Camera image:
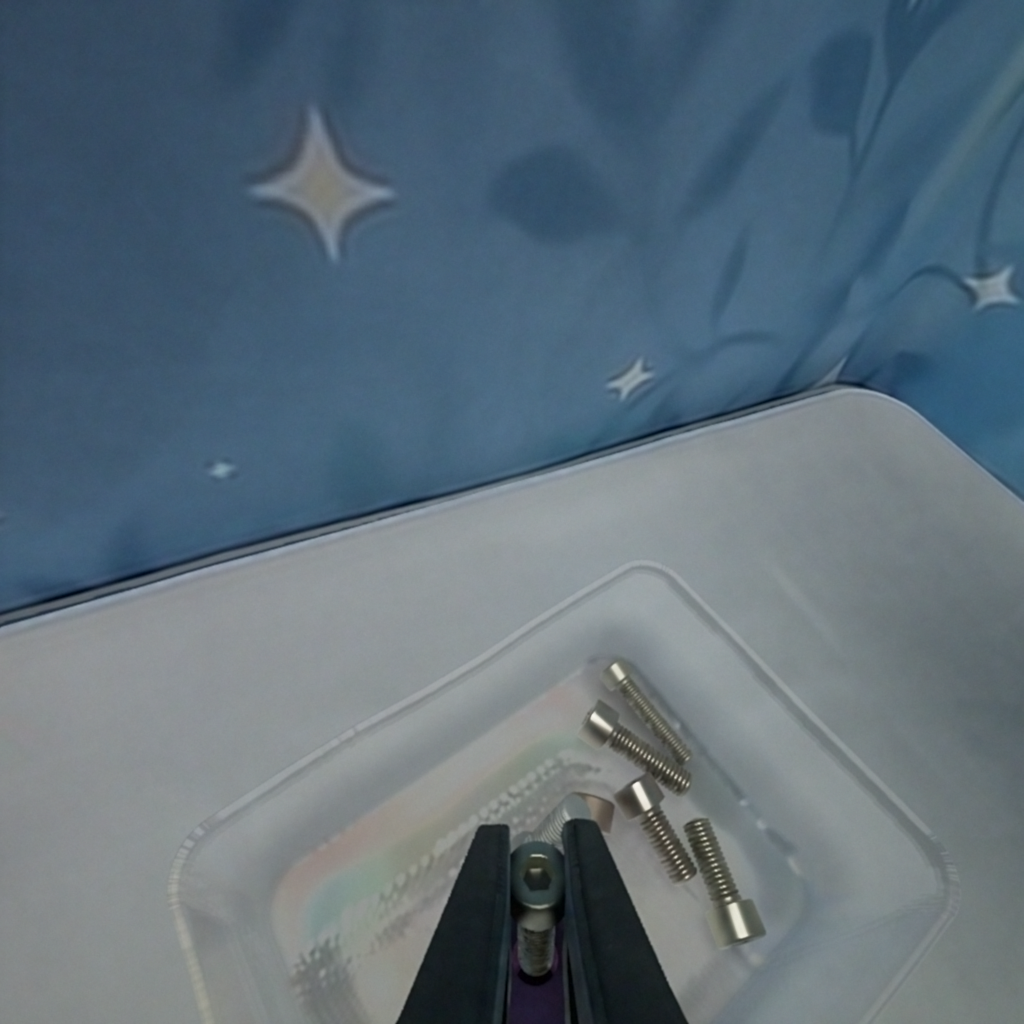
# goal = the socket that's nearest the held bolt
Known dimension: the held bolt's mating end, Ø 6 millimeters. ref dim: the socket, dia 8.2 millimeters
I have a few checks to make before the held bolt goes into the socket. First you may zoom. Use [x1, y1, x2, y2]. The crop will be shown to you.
[430, 784, 670, 1024]
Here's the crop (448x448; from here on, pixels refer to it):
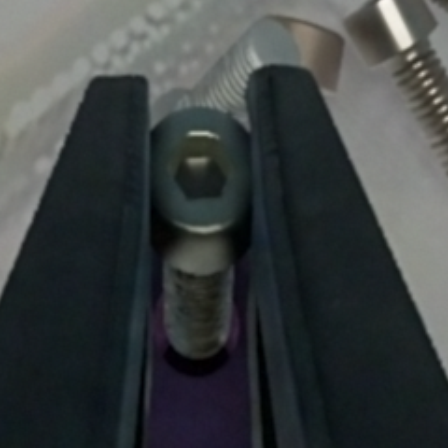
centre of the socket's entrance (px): [195, 324]
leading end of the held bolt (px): [197, 322]
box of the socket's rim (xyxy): [153, 274, 238, 377]
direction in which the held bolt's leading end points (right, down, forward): [0.01, 0.85, 0.52]
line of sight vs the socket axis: 16°
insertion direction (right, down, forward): [0.03, 0.81, 0.59]
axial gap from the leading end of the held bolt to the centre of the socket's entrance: 0.71 cm
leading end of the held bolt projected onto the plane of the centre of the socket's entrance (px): [197, 349]
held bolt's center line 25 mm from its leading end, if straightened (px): [195, 208]
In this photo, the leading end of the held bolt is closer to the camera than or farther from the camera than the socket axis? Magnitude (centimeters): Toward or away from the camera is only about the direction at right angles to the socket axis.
closer, 0.20 cm
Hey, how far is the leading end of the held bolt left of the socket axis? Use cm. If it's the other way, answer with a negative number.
-0.01
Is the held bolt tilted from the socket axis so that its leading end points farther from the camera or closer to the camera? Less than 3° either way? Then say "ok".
closer
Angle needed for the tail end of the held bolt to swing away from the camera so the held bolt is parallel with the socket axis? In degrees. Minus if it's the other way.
-5
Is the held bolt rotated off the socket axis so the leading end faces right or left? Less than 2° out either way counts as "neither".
neither
